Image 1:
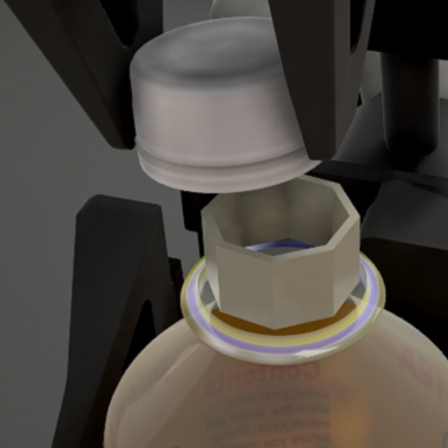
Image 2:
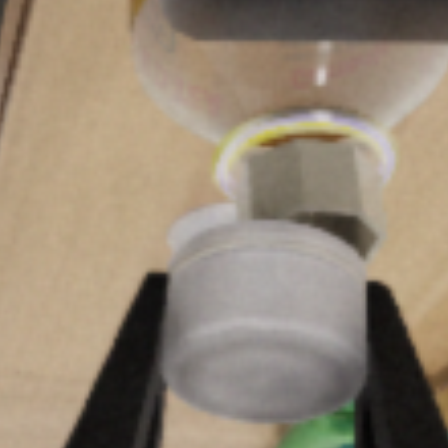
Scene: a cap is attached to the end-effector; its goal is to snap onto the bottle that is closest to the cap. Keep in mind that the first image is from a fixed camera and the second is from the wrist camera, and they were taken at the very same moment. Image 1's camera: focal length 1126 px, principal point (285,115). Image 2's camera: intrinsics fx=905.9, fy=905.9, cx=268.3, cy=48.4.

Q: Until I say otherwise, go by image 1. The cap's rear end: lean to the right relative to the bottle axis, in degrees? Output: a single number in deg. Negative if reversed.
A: -3.3

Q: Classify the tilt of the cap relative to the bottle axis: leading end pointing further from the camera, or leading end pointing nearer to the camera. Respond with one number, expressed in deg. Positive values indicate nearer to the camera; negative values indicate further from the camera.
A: 5.6

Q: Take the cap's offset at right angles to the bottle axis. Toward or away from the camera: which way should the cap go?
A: Toward the camera

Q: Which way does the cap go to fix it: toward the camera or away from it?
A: Toward the camera, 6.9 mm.
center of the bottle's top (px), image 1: (279,213)
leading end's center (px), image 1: (236,145)
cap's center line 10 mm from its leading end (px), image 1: (229,85)
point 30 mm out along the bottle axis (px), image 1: (273,34)
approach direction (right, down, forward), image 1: [0.03, 0.86, 0.50]
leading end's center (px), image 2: (267,279)
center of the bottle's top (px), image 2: (312,245)
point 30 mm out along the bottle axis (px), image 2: (331,439)
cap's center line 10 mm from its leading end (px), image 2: (264,341)
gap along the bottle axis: 8.1 mm
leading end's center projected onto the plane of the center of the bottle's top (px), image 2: (264,231)
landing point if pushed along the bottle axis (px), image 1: (239,189)

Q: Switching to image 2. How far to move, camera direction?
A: 5.4 mm away from the camera.

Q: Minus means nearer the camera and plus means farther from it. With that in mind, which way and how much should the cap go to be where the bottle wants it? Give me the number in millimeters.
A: +5.4 mm
